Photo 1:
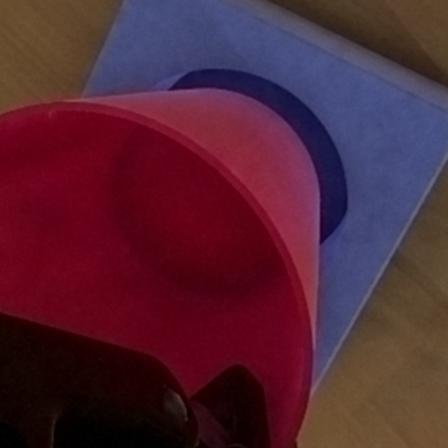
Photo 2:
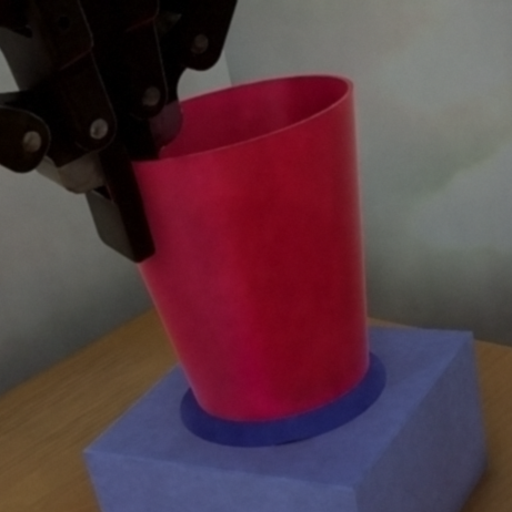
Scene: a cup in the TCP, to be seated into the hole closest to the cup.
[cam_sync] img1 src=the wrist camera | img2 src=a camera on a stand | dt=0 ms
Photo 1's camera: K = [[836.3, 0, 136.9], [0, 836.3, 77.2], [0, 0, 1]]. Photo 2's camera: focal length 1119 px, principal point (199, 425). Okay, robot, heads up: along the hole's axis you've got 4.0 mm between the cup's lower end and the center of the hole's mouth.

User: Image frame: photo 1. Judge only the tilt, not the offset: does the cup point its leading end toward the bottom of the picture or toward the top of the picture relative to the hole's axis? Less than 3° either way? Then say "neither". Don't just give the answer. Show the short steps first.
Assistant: Leading end at (212, 193)
50 mm back along its center line: (149, 257)
If it were straight, that would be at (158, 251)
The difference has a component of 6.5 px toward the bottom of the picture
At about 4.65 px/mm, that's 6.5 / 4.65 = 1.4 mm
Its back end leans asin(1.4 / 50) = 2° that way, so its leading end points toward the top of the picture
=> neither

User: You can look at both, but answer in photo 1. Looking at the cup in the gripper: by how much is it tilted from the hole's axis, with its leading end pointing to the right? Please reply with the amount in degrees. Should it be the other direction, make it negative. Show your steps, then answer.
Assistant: Leading end at (212, 193)
50 mm back along its center line: (149, 257)
If it were straight, that would be at (158, 251)
The difference has a component of 9.2 px to the left
At about 4.62 px/mm, that's 9.2 / 4.62 = 2.0 mm
Its back end leans asin(2.0 / 50) = 2° that way, so its leading end points to the right
=> +2
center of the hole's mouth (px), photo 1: (218, 193)
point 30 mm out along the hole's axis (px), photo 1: (191, 223)
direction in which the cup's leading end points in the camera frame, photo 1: [0.35, -0.14, 0.93]
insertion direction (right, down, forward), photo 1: [0.31, -0.11, 0.94]
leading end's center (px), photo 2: (281, 377)
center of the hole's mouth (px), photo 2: (281, 389)
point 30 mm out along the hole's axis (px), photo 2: (263, 306)
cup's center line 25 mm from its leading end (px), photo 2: (264, 306)
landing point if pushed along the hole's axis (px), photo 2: (284, 388)
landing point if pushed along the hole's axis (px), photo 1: (215, 189)

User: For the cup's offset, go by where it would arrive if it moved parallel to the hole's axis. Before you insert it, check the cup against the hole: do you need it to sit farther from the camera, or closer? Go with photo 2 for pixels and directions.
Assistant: Closer

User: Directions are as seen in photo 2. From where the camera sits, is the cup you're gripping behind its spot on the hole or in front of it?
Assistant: Behind

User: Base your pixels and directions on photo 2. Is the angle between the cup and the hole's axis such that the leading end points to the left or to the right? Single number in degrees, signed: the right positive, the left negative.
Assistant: +1

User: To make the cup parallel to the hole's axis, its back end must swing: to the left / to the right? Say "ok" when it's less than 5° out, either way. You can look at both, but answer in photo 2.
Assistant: ok
